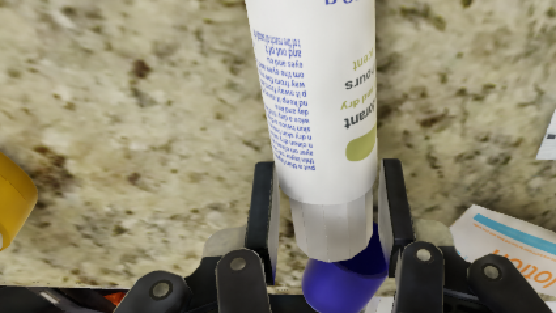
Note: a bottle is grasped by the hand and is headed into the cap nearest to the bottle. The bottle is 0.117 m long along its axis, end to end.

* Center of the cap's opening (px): (359, 243)
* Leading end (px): (333, 231)
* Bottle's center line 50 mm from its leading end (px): (324, 135)
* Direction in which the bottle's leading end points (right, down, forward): [0.00, 0.78, 0.62]
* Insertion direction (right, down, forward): [-0.40, 0.73, 0.55]
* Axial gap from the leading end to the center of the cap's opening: 11.7 mm
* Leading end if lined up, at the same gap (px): (369, 227)
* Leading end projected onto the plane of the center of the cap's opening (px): (324, 248)
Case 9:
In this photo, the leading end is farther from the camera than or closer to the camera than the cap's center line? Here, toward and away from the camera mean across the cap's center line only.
Closer
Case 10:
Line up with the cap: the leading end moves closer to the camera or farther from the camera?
Farther
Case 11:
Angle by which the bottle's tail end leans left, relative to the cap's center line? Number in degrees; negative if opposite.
+21.7
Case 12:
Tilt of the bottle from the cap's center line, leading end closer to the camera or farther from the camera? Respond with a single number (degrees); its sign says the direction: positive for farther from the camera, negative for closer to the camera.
+9.9
